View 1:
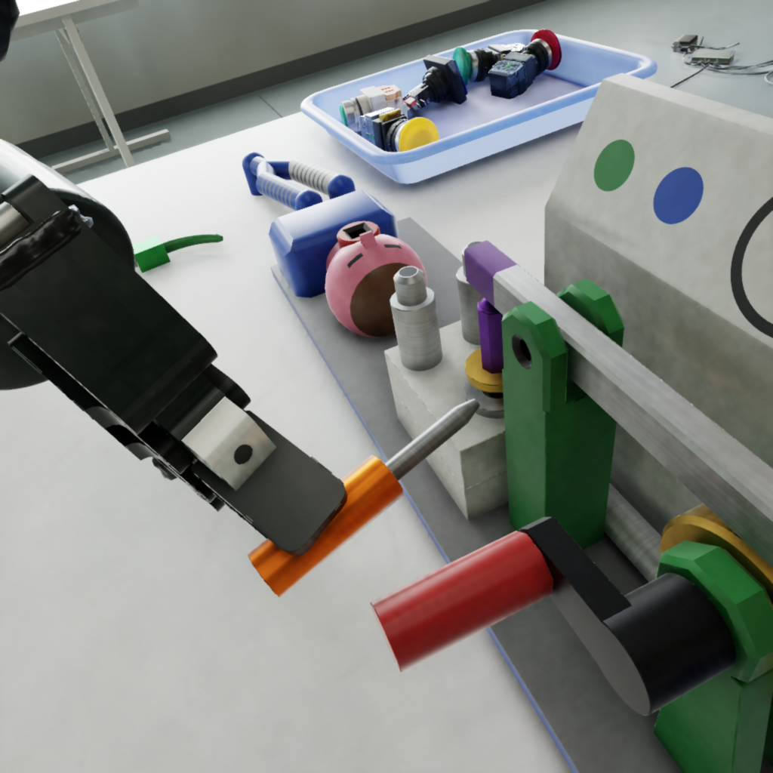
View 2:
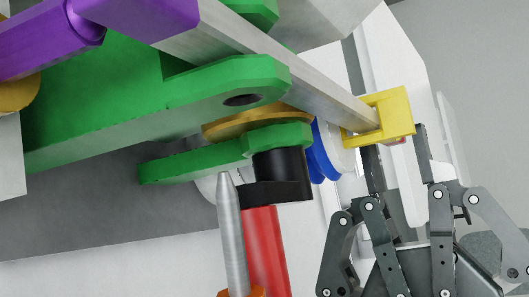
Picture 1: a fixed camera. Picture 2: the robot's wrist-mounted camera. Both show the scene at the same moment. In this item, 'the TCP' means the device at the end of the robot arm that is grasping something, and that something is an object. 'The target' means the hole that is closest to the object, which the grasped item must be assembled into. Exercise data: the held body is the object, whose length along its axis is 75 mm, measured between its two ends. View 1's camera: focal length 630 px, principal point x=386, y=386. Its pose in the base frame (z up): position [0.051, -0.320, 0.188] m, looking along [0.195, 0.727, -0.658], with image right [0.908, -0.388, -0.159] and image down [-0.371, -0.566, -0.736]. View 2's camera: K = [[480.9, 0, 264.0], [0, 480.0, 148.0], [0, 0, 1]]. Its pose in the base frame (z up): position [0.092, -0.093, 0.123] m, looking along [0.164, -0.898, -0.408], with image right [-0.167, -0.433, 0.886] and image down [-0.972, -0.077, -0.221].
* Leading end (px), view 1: x=476, y=402
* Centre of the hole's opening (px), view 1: x=521, y=351
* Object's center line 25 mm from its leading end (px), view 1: x=410, y=456
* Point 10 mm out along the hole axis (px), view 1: x=490, y=364
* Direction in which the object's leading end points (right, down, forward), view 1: [0.77, -0.59, 0.25]
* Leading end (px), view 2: x=223, y=171
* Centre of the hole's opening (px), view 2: x=242, y=100
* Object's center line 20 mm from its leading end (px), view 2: x=233, y=246
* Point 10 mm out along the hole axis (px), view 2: x=249, y=138
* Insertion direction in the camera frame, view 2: [-0.17, -0.97, 0.16]
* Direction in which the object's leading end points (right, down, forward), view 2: [-0.13, -0.99, -0.10]
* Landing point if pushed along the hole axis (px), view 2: x=213, y=111
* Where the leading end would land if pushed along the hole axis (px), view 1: x=525, y=381

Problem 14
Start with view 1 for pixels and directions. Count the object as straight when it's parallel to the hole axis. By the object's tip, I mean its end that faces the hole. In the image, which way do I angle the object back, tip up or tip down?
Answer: Tip down

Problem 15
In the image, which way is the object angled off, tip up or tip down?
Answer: Tip up

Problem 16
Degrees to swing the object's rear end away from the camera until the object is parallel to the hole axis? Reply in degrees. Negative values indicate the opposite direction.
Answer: 2.9

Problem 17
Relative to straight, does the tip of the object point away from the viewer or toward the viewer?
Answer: away

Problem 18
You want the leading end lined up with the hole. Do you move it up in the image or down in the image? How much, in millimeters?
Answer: 8 mm up

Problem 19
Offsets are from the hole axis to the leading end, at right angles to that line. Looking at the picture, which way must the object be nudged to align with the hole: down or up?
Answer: Up

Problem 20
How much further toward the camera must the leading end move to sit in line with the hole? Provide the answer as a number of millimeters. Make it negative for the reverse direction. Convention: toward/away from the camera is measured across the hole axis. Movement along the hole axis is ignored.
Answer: 6

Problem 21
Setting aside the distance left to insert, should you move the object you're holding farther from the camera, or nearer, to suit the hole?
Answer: Nearer

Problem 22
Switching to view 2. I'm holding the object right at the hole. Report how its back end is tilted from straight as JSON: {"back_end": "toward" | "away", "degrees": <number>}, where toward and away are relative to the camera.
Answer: {"back_end": "away", "degrees": 15.3}

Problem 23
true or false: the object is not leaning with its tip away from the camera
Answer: true

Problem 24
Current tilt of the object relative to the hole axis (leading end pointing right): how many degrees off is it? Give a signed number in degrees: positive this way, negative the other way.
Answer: 1.6

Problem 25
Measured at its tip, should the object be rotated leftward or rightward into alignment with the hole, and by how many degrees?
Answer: Leftward, 1.6°
